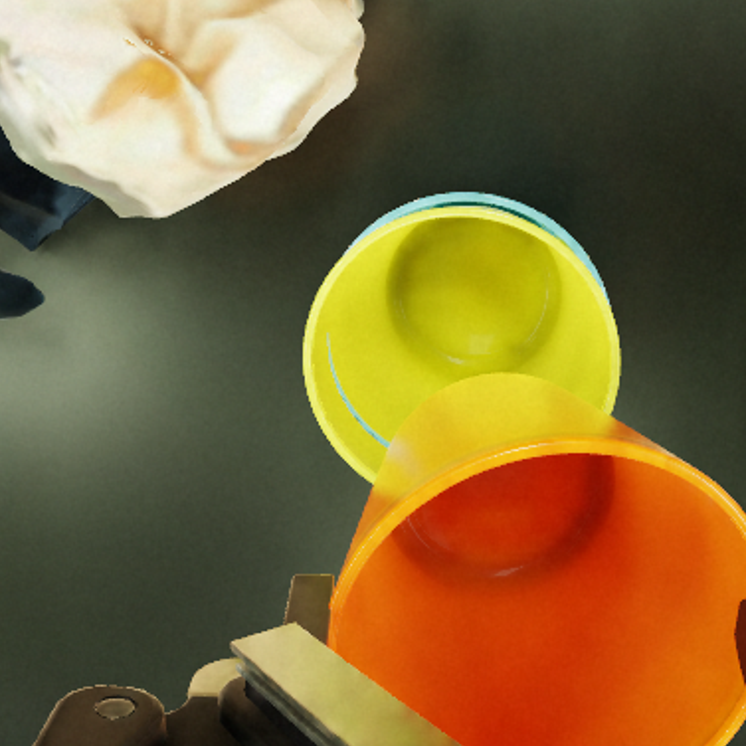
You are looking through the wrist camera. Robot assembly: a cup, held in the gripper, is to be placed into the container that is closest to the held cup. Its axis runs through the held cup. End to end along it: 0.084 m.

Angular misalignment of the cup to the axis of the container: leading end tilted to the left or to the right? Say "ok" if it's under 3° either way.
left
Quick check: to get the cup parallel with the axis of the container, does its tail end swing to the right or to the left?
left
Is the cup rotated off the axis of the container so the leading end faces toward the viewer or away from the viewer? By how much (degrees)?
4° away
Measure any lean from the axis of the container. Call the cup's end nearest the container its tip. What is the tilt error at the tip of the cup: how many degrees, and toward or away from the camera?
4° away from the camera
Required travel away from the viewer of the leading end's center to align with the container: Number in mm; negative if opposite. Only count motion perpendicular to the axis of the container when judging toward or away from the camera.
-26.0
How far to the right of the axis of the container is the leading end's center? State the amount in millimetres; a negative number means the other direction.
+11.6
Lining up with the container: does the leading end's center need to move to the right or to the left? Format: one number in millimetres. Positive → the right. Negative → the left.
-11.6
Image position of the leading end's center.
(496, 480)
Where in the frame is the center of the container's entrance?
(460, 367)
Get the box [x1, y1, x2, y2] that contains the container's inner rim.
[311, 217, 610, 505]
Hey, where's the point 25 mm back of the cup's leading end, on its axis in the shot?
(510, 521)
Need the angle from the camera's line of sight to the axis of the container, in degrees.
18
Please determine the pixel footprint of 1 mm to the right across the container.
4.1
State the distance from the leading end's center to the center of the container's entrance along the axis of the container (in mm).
6.2
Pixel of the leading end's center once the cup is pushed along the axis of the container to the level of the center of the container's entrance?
(497, 470)
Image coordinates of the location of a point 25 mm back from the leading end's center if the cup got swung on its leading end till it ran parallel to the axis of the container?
(494, 527)
